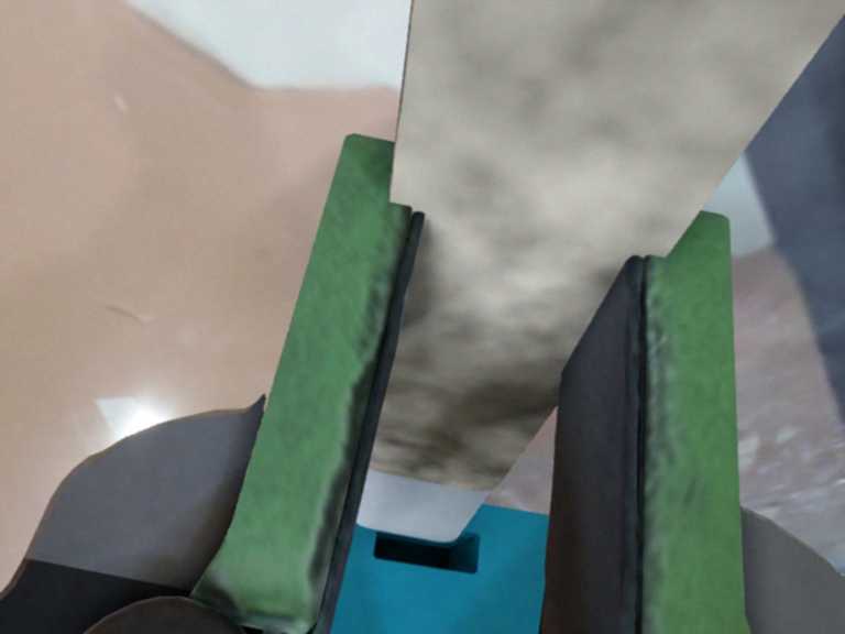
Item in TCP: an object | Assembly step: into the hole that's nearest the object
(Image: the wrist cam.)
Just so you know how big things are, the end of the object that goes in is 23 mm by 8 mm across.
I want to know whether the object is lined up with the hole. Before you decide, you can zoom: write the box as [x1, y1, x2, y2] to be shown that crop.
[220, 324, 530, 634]
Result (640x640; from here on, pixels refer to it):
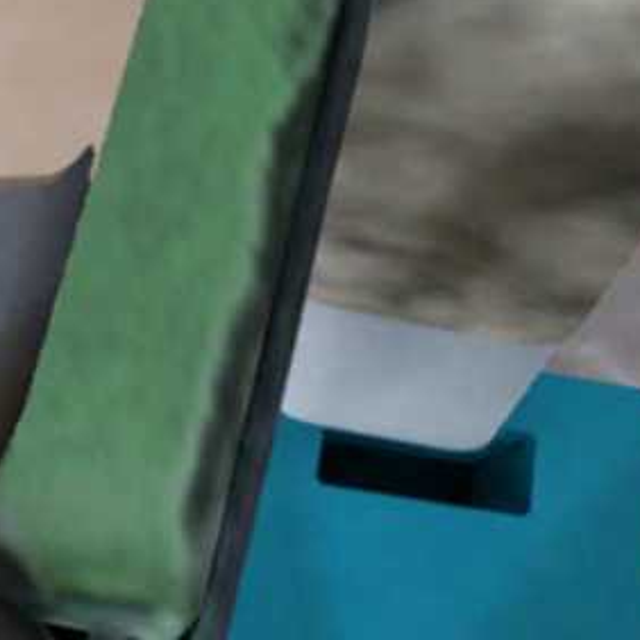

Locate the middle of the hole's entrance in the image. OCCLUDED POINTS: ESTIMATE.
(428,457)

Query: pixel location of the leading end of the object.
(382,400)

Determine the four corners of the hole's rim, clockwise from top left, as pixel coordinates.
(328,398), (537,433), (529,518), (314,483)

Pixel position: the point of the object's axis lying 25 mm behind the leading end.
(409,331)

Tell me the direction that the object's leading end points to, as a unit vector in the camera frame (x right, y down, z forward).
[-0.12, 0.51, 0.85]

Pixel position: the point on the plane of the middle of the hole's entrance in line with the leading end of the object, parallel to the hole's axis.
(378,404)

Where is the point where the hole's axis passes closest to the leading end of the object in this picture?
(434,454)

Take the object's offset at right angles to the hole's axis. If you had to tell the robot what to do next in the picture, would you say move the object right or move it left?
I'd say move it right.

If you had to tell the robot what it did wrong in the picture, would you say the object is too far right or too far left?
I'd say it's too far left.

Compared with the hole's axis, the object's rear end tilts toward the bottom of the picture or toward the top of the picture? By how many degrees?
6° up

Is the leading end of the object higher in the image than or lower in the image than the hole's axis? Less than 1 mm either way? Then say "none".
Higher

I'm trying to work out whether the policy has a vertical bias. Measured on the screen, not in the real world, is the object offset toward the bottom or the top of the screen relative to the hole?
Top

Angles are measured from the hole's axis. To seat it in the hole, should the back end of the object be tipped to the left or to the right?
right

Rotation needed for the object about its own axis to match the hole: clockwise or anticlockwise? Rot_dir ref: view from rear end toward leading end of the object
Anticlockwise

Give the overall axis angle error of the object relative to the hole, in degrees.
7
